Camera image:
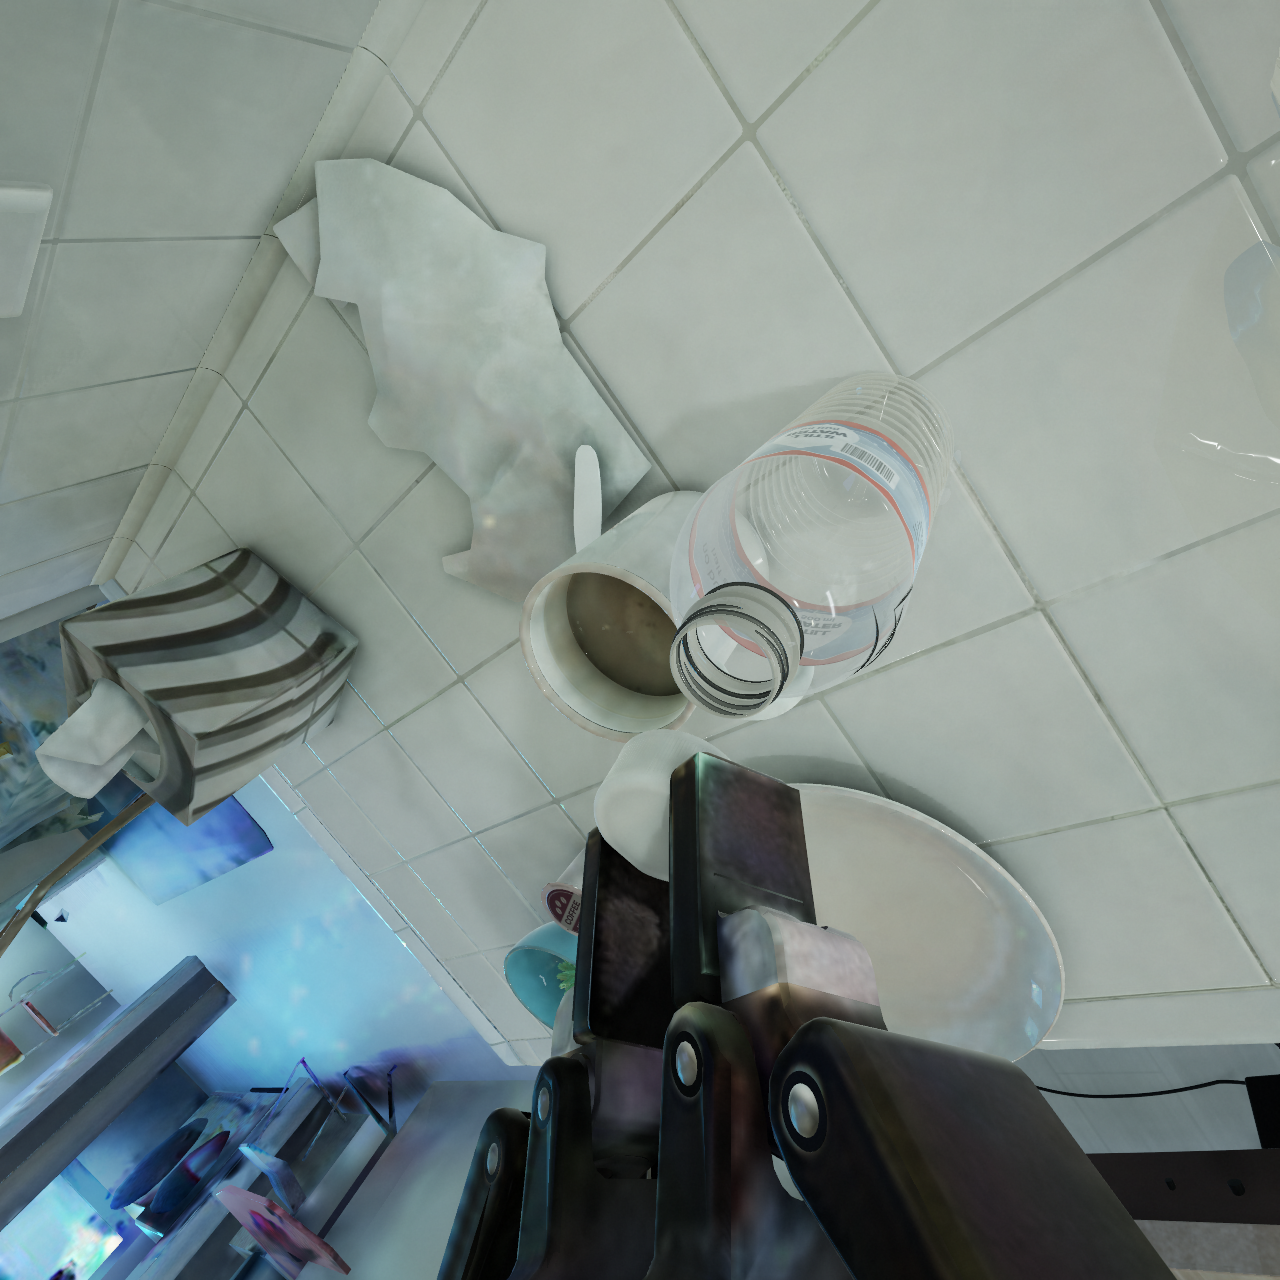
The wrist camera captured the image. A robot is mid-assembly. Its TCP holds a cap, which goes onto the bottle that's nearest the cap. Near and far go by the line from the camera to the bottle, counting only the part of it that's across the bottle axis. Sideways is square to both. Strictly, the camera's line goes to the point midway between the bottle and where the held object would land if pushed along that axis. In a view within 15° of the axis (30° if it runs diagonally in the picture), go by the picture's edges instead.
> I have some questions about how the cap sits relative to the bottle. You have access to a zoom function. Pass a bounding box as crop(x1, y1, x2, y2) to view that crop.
crop(560, 550, 900, 890)
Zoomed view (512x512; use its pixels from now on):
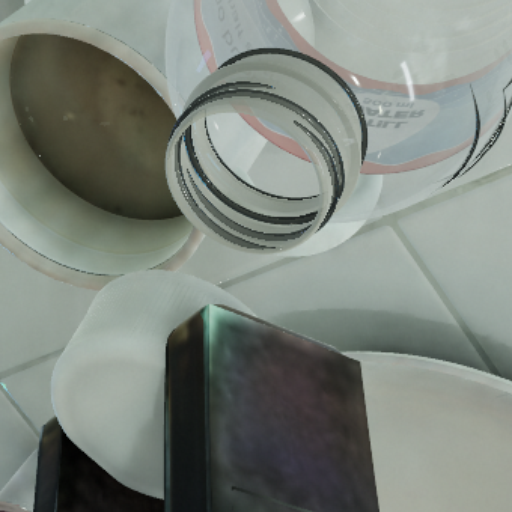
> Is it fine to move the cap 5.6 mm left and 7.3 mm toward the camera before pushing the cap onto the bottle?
Not yet. Tilt the cap's back end 3.2° left, pivoting on its leading end. Then make that move, and slide it straight on.
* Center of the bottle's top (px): (242, 183)
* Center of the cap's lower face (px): (184, 352)
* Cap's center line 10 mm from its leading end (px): (154, 409)
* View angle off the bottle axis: 36.9°
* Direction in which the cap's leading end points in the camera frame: [0.39, -0.51, 0.77]
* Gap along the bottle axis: 26.1 mm
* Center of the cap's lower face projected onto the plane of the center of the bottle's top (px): (254, 239)
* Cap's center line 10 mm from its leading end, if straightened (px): (151, 406)
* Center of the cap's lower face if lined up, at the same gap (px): (169, 291)
